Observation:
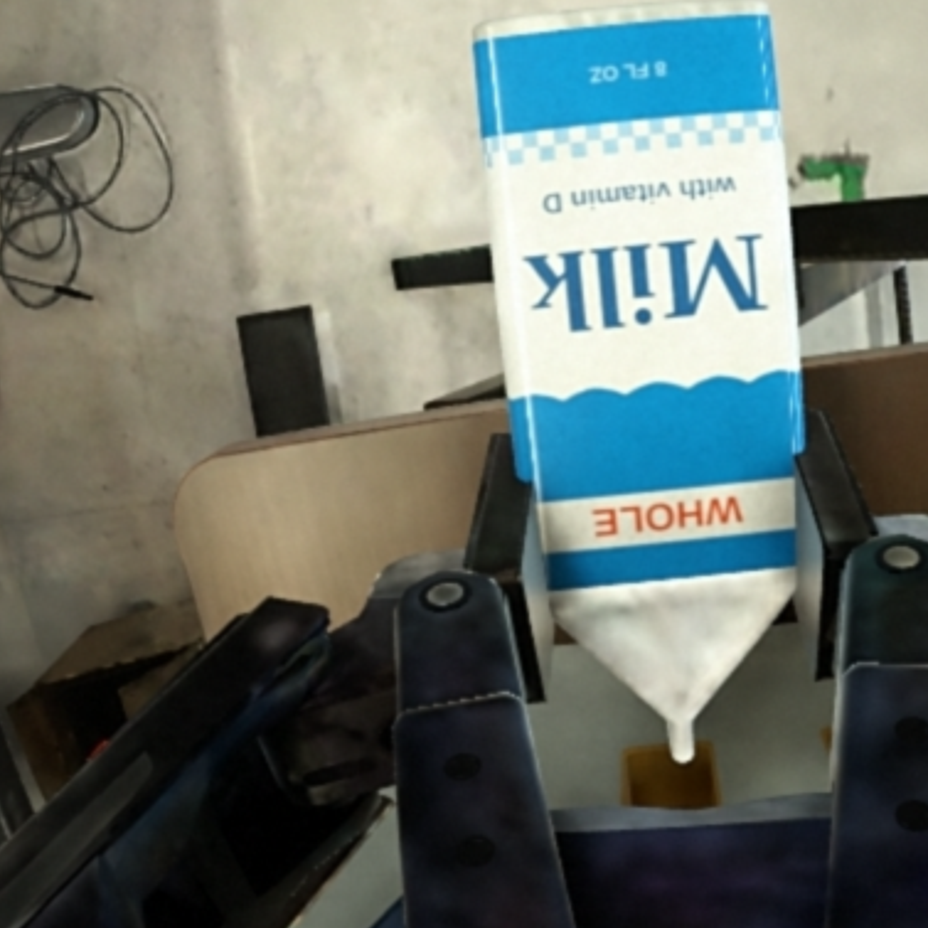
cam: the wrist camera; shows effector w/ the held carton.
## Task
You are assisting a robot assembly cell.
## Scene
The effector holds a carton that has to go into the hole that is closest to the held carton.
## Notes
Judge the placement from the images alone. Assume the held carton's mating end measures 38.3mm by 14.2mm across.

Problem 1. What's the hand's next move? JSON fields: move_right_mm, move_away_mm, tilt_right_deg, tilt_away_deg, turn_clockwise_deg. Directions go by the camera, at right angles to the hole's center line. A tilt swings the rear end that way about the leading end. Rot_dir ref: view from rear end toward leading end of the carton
{"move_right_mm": -1.9, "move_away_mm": -2.0, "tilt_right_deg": -1, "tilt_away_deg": -1, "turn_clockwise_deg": 2}
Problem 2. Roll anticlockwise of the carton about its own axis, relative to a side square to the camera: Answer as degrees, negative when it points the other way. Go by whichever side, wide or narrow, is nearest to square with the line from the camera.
2
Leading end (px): [674, 708]
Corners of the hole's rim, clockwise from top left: [626, 753], [708, 745], [726, 875], [625, 884]
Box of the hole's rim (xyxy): [625, 745, 726, 884]
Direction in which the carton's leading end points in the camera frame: [0.10, 0.96, 0.26]
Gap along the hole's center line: 19 mm
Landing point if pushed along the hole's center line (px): [681, 801]
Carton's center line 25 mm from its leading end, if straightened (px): [661, 567]
